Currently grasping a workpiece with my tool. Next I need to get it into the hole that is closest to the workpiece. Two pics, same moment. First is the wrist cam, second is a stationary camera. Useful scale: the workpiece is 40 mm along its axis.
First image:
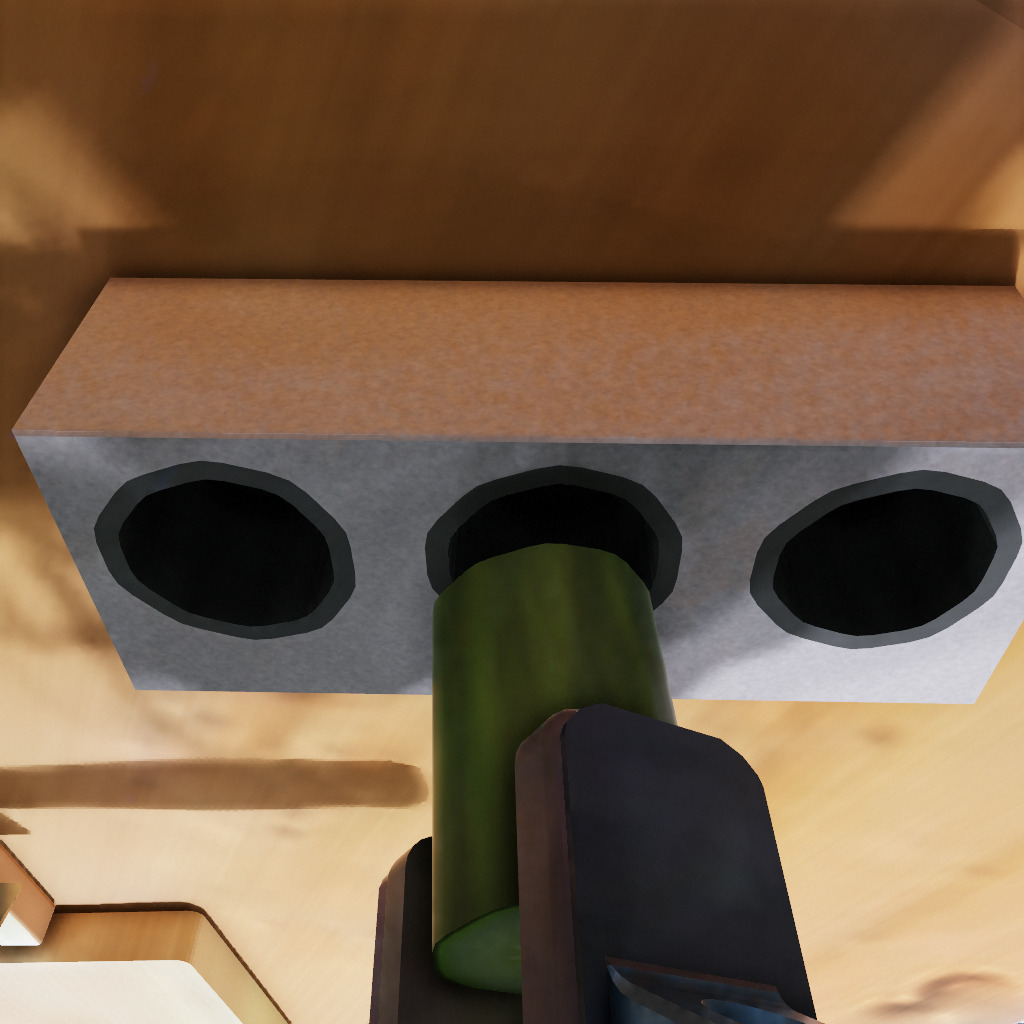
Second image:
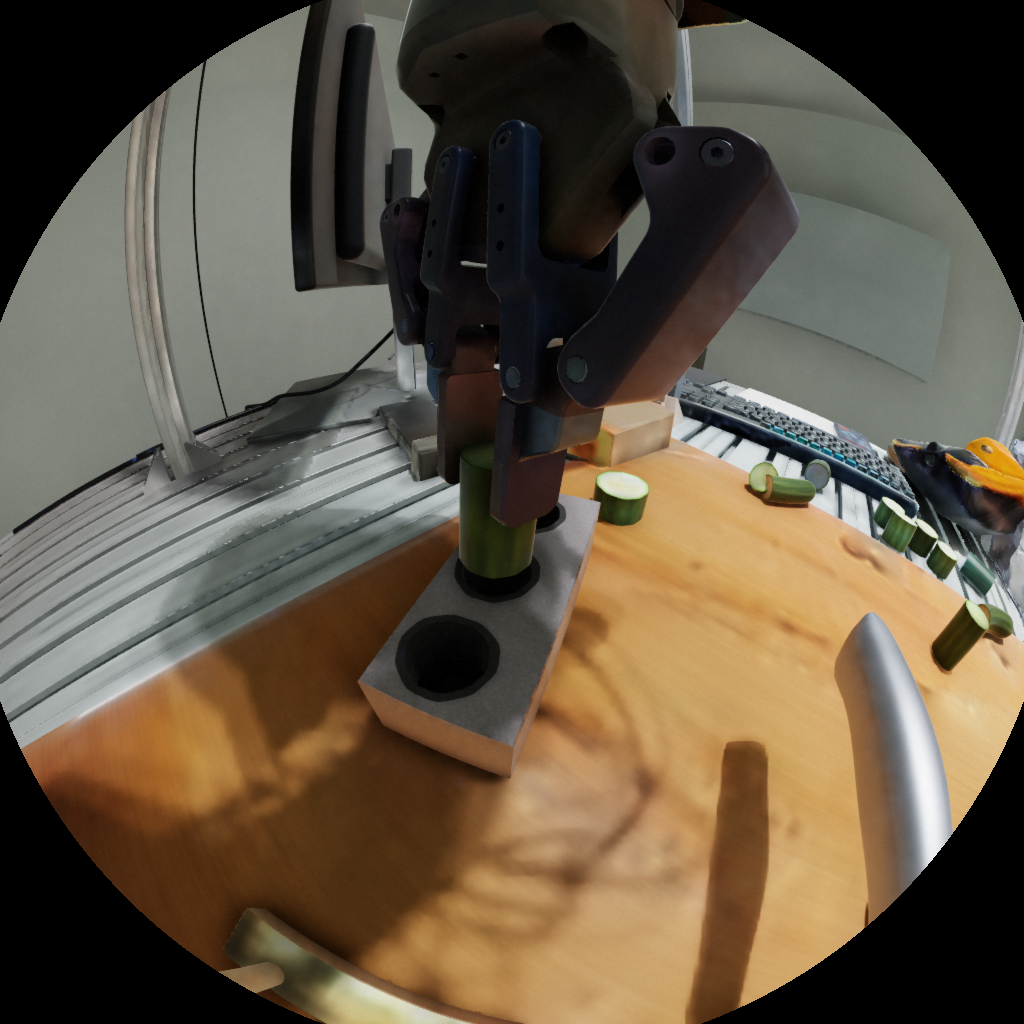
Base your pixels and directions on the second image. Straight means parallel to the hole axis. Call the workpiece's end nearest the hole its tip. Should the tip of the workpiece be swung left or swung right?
It should be swung right.
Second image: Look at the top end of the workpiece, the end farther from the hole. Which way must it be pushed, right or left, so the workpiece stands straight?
Left
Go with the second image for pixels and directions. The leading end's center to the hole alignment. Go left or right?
right
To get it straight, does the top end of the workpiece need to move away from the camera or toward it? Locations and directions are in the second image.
Toward
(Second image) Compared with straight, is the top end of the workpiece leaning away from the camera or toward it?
Away
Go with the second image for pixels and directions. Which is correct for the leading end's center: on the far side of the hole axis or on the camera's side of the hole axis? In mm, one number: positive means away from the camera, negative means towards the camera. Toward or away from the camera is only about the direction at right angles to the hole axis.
-1
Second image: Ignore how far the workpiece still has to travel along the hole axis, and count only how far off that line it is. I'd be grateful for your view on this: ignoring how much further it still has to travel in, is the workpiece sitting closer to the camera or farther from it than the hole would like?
closer
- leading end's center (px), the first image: (543, 618)
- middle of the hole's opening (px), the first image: (555, 563)
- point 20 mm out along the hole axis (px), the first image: (557, 689)
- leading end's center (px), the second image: (495, 554)
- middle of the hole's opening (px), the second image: (496, 569)
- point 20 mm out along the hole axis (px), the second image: (497, 529)
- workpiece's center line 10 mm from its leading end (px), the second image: (496, 531)
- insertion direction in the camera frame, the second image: [-0.03, 0.82, 0.57]
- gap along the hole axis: 9 mm
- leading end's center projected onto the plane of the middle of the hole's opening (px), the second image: (495, 572)
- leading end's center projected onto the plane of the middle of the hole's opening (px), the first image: (543, 563)
